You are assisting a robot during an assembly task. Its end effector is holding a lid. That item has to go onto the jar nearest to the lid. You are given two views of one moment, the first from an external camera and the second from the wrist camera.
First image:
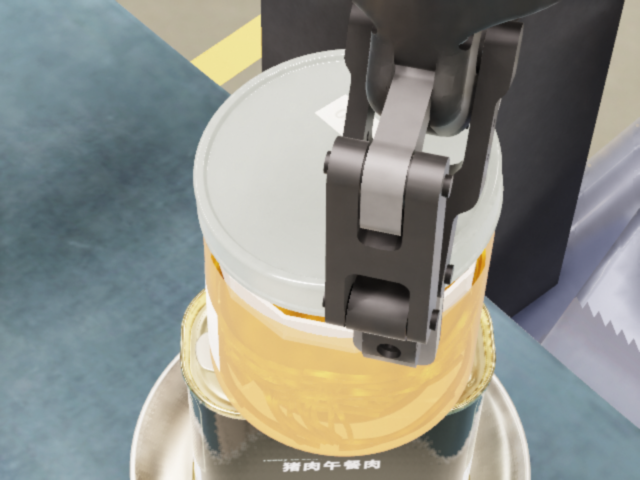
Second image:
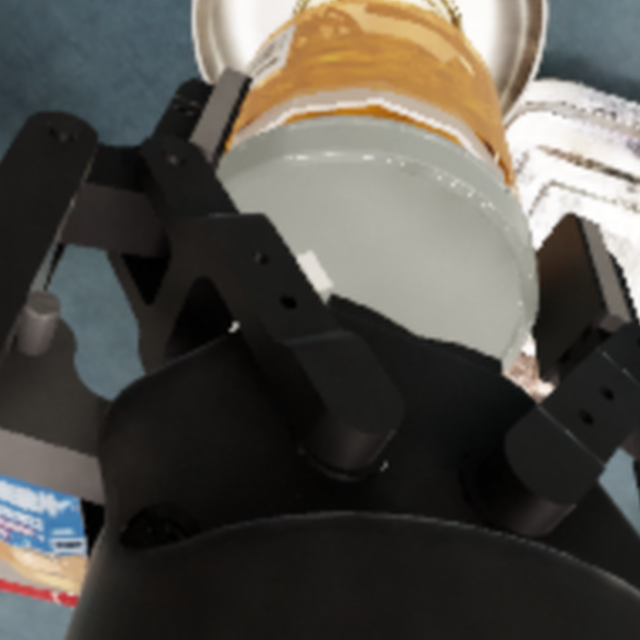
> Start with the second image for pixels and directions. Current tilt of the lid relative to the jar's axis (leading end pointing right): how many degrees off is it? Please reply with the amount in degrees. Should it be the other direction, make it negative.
+1
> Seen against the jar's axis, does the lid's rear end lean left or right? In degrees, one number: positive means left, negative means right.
+1
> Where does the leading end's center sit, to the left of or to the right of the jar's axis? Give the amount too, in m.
0.000 m
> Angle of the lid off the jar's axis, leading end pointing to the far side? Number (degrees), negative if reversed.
-5
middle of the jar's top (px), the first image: x=348, y=217
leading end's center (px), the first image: x=349, y=190
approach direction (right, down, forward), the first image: [-0.02, 0.59, 0.81]
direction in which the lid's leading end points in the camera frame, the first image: [0.07, 0.59, 0.80]
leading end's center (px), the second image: x=351, y=267
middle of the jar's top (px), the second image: x=355, y=239
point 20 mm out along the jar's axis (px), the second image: x=351, y=288
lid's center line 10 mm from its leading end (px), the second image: x=348, y=296
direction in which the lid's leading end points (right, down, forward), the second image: [0.14, -0.62, 0.77]
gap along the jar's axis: 0.012 m
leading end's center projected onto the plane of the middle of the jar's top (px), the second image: x=354, y=240
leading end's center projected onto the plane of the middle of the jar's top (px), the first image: x=347, y=216
